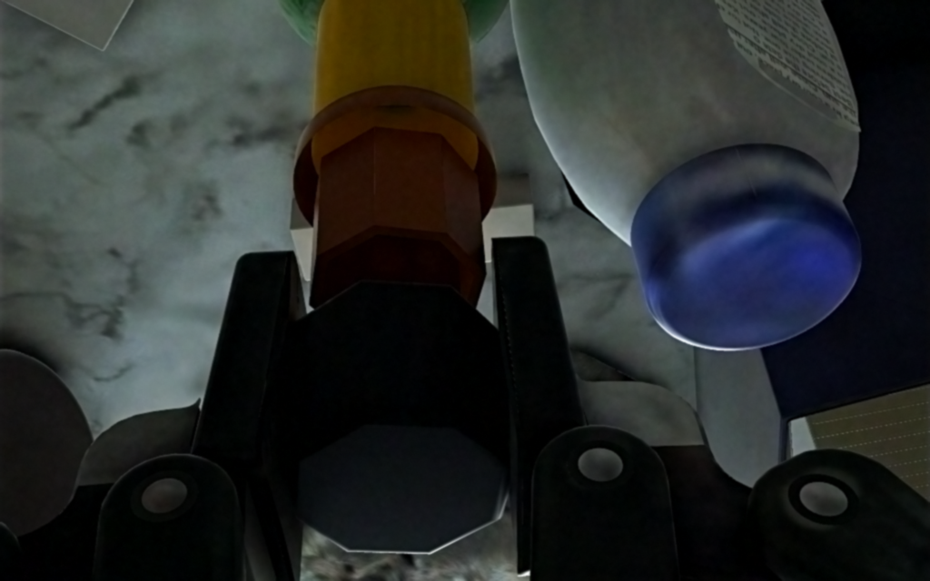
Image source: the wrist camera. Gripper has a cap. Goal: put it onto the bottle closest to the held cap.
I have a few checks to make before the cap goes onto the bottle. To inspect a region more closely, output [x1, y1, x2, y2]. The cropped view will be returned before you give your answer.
[30, 71, 540, 581]
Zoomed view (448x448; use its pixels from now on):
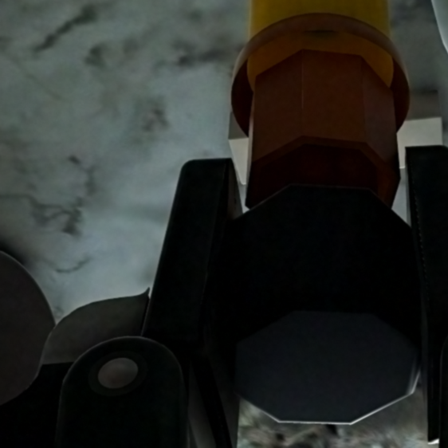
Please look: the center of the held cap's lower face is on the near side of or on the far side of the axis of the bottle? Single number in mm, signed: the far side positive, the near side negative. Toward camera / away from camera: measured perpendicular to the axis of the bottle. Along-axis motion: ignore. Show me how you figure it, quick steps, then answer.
Leading end at (320, 246), bottle at (322, 192)
Gap along the axis ≈ 4.2 mm
Pushed straight on, it lands at (320, 223)
Its miss has a component of 31.8 px to the far side
Scale that way ≈ 4.8 px/mm
Offset = 31.8 / 4.8 = 6.6 mm
Answer: 6.6
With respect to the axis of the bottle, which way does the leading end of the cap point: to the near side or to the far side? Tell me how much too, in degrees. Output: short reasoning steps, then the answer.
If it were straight, the cap would be seen about 50° from end-on
It's seen about 45° from end-on
Its back end leans 50 - 45 = 5° to the near side, so its leading end points to the far side
Answer: far side, 5°
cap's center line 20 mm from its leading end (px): (323, 360)
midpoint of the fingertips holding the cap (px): (320, 204)
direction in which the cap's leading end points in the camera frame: [-0.06, -0.67, 0.74]
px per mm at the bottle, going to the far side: 5.0
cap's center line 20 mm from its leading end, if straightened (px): (322, 367)
